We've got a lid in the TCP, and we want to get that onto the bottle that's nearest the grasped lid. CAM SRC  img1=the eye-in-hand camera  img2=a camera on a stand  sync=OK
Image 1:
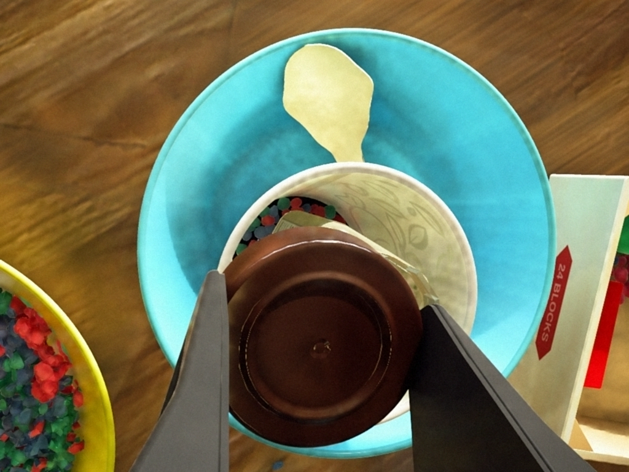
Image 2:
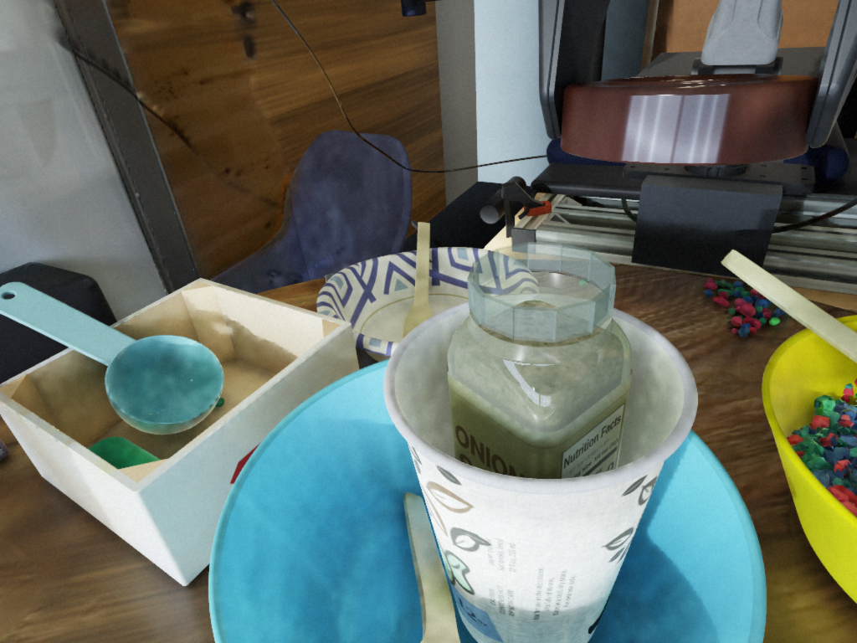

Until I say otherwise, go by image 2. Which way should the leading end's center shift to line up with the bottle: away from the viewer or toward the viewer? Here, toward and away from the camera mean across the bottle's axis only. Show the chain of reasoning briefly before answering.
Image 2: leading end at [674, 146], bottle at [540, 272]
Image 1: leading end at [307, 327], bottle at [377, 325]
Let g be the gap along the axis, d the offset away from image 2's camera, and s the offset to the right in image 2
s ≈ 26.6 mm
In image 2 it looks 25.5 mm out along the axis: 0.89 g + 0.46 d - 0.05 s = 25.5
In image 1 it looks 9.4 mm across the axis (down is positive): 0.75 d + 0.66 s = 9.4
Solving: g = 35.8 mm, d = -10.9 mm
Answer: Away
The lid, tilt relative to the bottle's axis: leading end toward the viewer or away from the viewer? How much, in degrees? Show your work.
If it were straight, the lid would be seen about 75° from end-on
It's seen about 82° from end-on
Its tail end leans 82 - 75 = 7° away from the viewer, so its leading end points toward the viewer
Answer: Toward, 7°
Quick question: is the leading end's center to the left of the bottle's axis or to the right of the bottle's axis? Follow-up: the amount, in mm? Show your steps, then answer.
Leading end at [674, 146], bottle at [540, 272]
Gap along the axis ≈ 35.8 mm
Pushed straight on, it lands at [649, 300]
Its miss has a component of 110.6 px to the right
Scale that way ≈ 4.15 px/mm
Offset = 110.6 / 4.15 = 26.7 mm
Answer: Right, 26.7 mm
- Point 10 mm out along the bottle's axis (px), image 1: [388, 334]
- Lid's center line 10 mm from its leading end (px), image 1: [317, 345]
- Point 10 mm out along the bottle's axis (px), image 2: [541, 237]
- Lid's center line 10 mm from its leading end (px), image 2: [682, 92]
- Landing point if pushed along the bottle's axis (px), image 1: [281, 296]
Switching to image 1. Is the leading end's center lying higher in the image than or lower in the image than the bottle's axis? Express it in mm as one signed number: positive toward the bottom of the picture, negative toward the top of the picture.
-9.5
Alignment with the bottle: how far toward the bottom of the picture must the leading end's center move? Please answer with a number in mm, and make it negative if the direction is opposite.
9.5
